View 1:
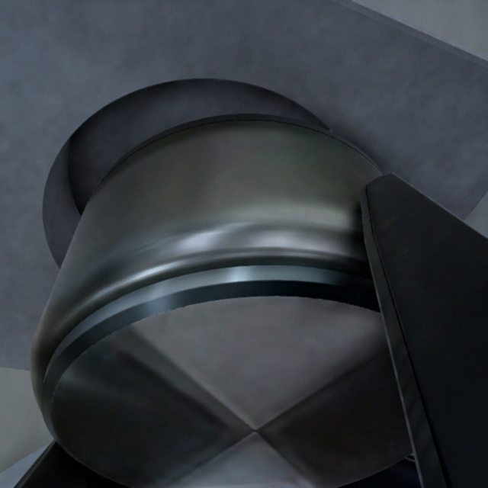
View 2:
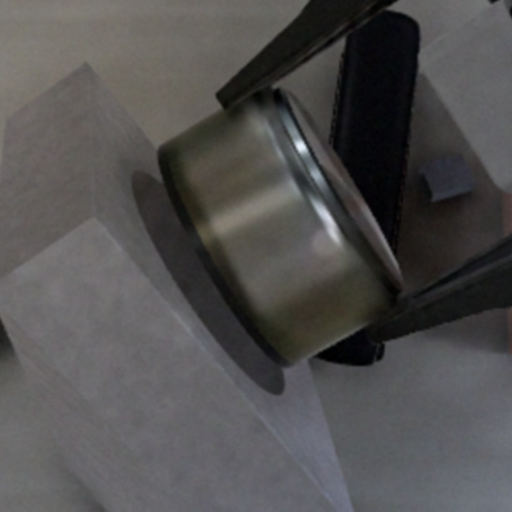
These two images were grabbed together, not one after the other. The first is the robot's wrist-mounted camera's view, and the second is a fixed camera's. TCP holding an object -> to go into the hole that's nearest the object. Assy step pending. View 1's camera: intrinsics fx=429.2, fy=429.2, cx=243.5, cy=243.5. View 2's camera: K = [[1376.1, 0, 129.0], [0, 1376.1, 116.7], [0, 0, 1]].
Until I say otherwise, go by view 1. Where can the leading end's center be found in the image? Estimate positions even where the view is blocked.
[243, 264]
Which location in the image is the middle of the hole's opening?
[208, 238]
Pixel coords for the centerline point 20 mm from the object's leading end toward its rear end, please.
[248, 336]
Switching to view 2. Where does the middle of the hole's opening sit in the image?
[209, 280]
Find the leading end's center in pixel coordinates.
[225, 254]
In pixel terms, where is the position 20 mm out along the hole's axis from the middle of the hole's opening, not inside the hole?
[269, 239]
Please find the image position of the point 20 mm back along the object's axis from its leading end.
[288, 218]
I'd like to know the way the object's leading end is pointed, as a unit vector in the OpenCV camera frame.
[-0.84, 0.51, 0.19]
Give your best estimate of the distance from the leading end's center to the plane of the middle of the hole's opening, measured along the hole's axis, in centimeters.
0.6
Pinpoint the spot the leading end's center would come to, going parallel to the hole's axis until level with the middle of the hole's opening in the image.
[207, 266]
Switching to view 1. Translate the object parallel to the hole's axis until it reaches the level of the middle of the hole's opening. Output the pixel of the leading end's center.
[240, 246]
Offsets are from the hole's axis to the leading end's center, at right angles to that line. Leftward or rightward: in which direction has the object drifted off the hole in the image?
Rightward
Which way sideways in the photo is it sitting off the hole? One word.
right
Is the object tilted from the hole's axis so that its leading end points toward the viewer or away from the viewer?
toward
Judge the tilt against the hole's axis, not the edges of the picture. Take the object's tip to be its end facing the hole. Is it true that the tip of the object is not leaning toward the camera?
No
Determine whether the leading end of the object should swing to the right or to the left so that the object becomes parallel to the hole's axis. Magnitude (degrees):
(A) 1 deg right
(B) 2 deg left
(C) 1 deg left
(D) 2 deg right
B
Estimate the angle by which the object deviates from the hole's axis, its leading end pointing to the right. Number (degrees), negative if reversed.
2
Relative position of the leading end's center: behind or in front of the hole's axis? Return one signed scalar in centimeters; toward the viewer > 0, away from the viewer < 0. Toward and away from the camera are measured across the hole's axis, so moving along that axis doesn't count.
-0.3
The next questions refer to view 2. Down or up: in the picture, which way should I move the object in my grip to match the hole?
down
